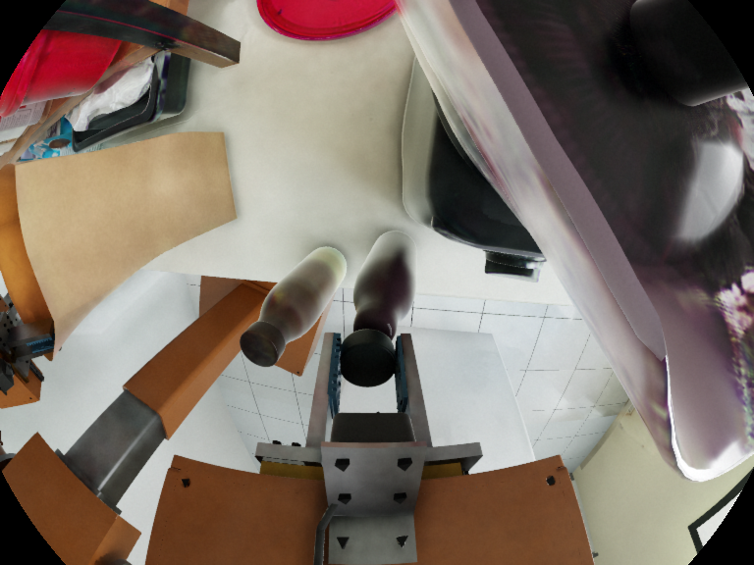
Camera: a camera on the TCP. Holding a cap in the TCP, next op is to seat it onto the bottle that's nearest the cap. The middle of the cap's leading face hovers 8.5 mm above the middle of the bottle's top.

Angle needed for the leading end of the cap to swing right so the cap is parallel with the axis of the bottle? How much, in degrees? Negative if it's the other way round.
9.5
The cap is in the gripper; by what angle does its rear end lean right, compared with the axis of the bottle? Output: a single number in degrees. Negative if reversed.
9.5
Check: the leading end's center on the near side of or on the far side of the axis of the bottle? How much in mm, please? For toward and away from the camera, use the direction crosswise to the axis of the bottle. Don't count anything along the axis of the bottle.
6.8 mm to the far side
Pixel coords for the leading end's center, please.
[367, 351]
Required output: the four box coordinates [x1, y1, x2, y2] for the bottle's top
[355, 319, 390, 348]
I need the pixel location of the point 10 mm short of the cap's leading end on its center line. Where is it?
[367, 361]
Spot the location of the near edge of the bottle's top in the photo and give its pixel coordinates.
[377, 319]
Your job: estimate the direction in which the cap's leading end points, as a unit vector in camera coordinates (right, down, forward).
[-0.04, -0.38, 0.92]
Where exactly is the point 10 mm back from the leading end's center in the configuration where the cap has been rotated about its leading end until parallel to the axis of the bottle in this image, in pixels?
[364, 361]
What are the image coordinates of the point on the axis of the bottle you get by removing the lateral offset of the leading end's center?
[370, 342]
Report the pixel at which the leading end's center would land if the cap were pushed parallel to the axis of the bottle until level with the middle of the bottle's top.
[369, 343]
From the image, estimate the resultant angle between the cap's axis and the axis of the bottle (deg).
9.9
